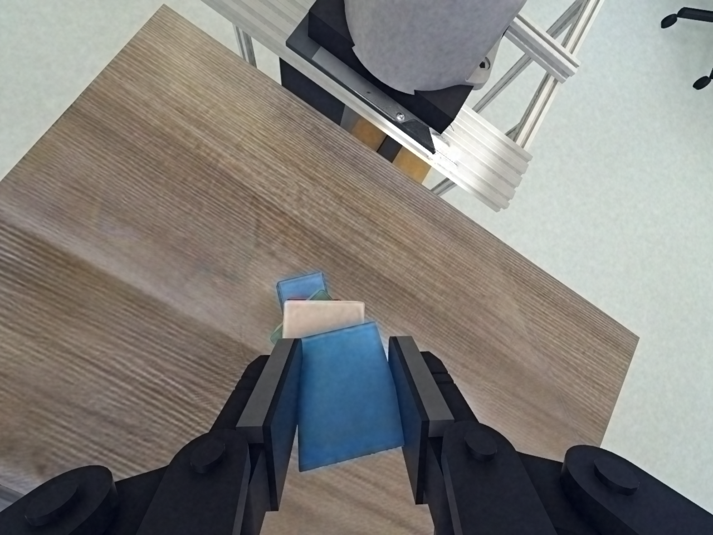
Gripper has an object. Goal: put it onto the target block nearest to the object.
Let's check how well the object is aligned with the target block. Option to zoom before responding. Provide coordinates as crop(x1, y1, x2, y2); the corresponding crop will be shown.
crop(220, 240, 470, 490)
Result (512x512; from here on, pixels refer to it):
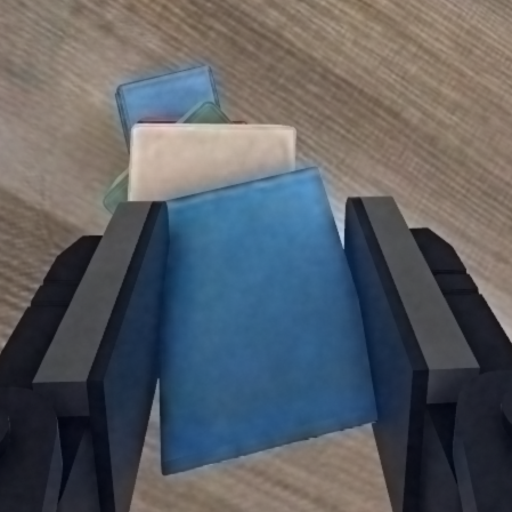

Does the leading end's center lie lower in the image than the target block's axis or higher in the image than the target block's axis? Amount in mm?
Lower, 9.3 mm

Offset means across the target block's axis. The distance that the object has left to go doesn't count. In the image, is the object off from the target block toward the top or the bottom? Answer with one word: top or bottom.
bottom

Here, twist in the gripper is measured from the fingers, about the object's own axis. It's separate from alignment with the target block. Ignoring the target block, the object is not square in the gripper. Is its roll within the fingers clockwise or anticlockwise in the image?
Anticlockwise

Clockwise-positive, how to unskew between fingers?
+12°

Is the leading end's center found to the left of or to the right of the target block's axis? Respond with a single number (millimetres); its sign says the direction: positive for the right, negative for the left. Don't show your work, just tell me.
+7.0

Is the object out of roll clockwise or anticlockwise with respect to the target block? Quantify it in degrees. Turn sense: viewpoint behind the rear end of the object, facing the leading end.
Anticlockwise, 14°

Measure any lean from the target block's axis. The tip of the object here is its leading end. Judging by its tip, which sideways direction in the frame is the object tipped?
Right

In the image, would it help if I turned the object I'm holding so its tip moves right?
No
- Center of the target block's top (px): (213, 206)
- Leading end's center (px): (254, 263)
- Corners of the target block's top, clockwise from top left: (129, 124), (297, 126), (294, 284), (123, 292)
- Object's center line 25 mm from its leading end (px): (255, 319)
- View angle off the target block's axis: 12°
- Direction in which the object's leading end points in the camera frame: [-0.05, 0.07, 1.00]
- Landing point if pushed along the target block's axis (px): (251, 256)
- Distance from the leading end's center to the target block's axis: 11.6 mm
